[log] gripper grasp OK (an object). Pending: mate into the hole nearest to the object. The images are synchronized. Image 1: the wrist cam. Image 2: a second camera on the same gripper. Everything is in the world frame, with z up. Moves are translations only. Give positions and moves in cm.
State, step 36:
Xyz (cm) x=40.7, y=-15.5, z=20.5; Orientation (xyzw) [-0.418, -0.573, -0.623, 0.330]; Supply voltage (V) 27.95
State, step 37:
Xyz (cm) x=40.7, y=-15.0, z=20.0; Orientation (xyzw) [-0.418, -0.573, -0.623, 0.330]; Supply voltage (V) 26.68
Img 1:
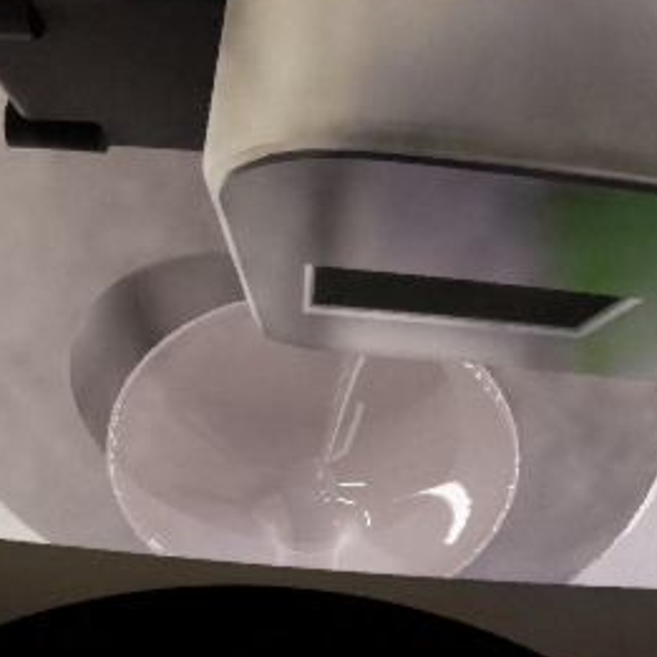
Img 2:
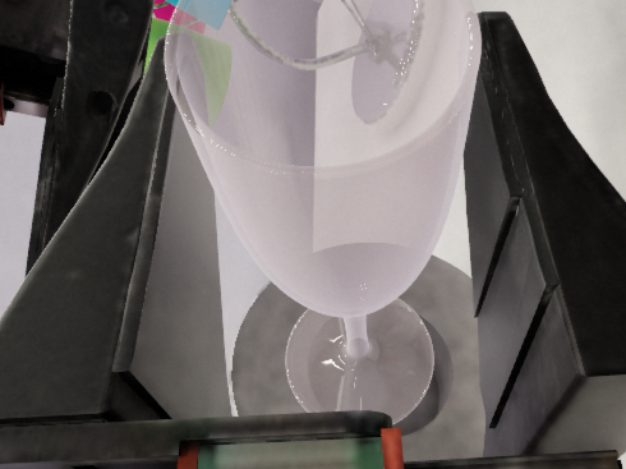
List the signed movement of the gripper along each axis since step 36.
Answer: x=0.0, y=0.5, z=-0.5
